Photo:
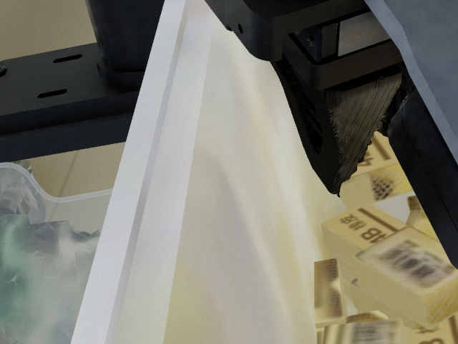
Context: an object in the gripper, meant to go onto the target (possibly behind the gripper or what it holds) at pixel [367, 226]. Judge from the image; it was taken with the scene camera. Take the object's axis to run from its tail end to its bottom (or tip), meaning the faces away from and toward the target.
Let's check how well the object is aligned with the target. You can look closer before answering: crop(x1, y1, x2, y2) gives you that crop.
crop(280, 120, 450, 290)
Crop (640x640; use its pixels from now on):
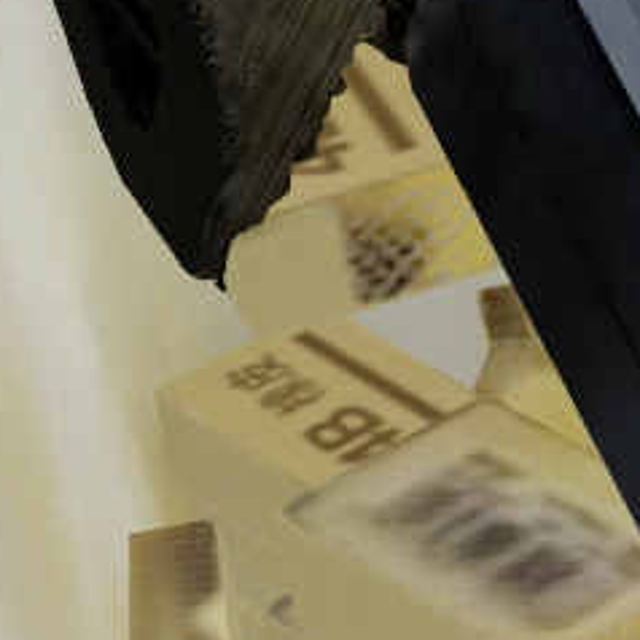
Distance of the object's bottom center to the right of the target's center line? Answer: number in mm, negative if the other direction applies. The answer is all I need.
2.3
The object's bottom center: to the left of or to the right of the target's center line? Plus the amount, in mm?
right, 2.3 mm
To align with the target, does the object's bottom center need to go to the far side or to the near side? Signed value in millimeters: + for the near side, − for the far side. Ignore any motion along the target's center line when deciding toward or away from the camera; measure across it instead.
2.9
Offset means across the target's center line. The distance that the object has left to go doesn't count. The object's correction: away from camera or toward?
Toward the camera.
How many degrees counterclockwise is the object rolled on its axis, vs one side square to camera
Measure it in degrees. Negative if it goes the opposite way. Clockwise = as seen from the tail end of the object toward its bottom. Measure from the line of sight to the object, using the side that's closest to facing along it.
11.6
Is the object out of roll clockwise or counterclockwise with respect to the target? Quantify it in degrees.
clockwise, 18.2 degrees
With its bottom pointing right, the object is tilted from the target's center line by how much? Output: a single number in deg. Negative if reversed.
0.1
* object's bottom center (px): (322, 217)
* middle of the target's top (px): (331, 401)
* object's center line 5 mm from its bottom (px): (312, 165)
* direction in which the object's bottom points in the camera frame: [0.23, 0.85, 0.48]
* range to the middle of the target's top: 38.5 cm
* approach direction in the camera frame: [0.22, 0.85, 0.47]
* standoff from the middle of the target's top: 15.5 mm
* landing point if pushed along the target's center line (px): (354, 377)
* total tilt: 0.8 degrees
